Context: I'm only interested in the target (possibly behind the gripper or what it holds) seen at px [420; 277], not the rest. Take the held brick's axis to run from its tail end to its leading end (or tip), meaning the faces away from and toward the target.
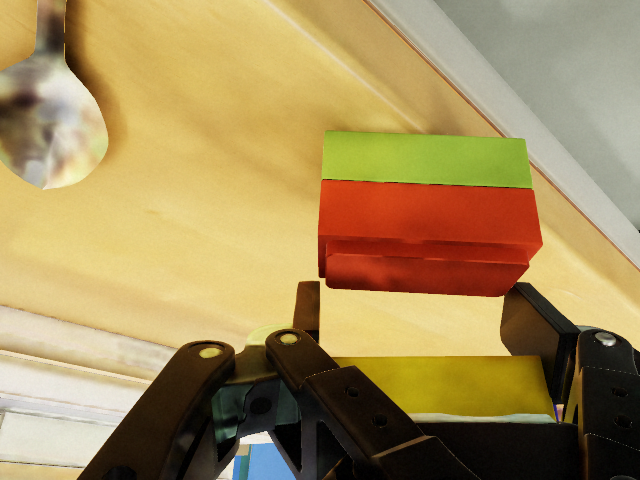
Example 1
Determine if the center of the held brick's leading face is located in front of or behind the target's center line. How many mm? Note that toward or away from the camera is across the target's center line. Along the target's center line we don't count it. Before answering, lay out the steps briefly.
Leading end at (417, 369), target at (420, 277)
Gap along the axis ≈ 25.2 mm
Pushed straight on, it lands at (415, 292)
Its miss has a component of 14.9 px away from the viewer
Scale that way ≈ 1.21 px/mm
Offset = 14.9 / 1.21 = 12.3 mm
=> 12.3 mm behind
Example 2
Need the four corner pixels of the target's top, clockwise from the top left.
(325, 253), (534, 264), (503, 298), (324, 289)
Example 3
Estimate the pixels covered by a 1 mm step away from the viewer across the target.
1.3
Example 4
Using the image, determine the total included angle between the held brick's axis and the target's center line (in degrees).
4
